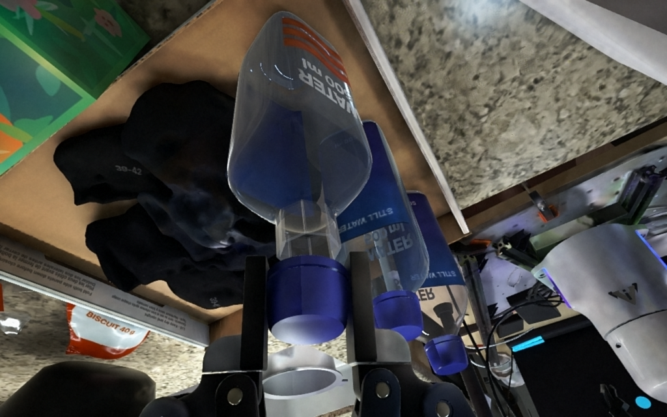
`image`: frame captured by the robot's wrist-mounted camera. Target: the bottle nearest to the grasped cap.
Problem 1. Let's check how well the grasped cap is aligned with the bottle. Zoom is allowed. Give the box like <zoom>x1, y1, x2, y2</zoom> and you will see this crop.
<zoom>240, 220, 390, 370</zoom>
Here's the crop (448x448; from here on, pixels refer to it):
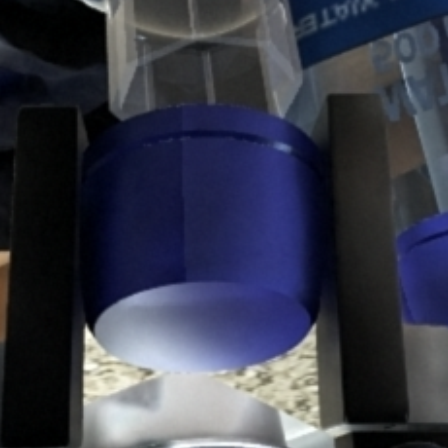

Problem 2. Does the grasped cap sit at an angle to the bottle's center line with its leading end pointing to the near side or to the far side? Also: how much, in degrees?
near side, 1°

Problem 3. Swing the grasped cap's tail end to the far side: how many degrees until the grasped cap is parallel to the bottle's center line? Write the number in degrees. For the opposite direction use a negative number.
-1

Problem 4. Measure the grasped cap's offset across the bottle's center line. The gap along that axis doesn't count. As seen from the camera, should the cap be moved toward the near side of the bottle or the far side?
near

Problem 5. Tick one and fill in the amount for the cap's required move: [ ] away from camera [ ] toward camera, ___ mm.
Toward camera, 2.3 mm

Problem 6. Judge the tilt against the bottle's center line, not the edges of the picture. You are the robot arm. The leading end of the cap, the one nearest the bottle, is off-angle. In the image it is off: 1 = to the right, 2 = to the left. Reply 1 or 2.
1

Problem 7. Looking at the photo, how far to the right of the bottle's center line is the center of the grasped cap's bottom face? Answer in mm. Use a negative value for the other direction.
-1.9

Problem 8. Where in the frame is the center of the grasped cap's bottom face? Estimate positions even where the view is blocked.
[201, 168]

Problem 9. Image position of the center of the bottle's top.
[207, 95]

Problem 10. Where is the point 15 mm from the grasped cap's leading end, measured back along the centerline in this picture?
[203, 277]

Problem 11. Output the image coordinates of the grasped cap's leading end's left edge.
[79, 175]

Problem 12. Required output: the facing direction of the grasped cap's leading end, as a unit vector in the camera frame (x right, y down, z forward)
[-0.06, -0.74, 0.67]

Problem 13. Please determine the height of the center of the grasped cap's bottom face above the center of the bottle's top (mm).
9.6 mm

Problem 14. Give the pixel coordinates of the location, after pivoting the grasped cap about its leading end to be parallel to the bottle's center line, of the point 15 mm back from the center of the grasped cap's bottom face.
[213, 275]

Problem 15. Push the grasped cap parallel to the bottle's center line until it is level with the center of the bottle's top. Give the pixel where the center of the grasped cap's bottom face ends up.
[194, 107]

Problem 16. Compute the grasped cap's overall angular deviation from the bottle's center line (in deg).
5°
